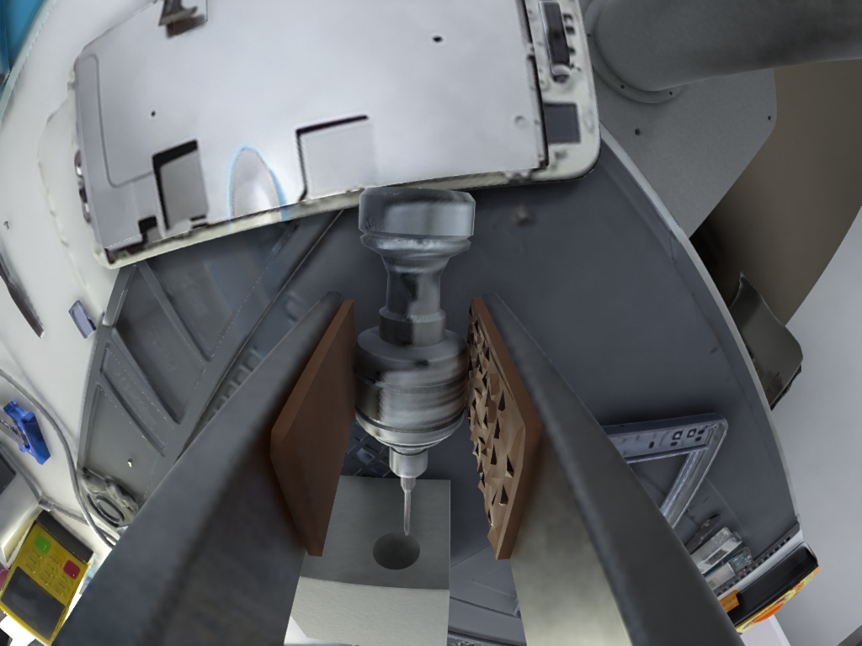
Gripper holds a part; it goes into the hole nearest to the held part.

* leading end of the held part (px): (406, 535)
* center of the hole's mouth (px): (396, 550)
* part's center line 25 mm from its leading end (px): (408, 472)
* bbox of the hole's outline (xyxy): [372, 532, 420, 569]
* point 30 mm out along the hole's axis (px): (387, 486)
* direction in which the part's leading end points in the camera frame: [-0.05, 0.95, 0.30]
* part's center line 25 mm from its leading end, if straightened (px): (401, 478)
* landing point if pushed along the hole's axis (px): (407, 546)
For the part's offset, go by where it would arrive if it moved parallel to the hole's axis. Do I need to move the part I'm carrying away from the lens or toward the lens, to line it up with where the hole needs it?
I need to move it toward the lens.
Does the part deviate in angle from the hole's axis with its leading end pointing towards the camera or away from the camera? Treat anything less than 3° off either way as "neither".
towards
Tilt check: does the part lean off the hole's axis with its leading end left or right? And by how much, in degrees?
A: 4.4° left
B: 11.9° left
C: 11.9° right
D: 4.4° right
A
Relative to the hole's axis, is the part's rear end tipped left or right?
right
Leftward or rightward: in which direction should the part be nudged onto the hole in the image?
Leftward
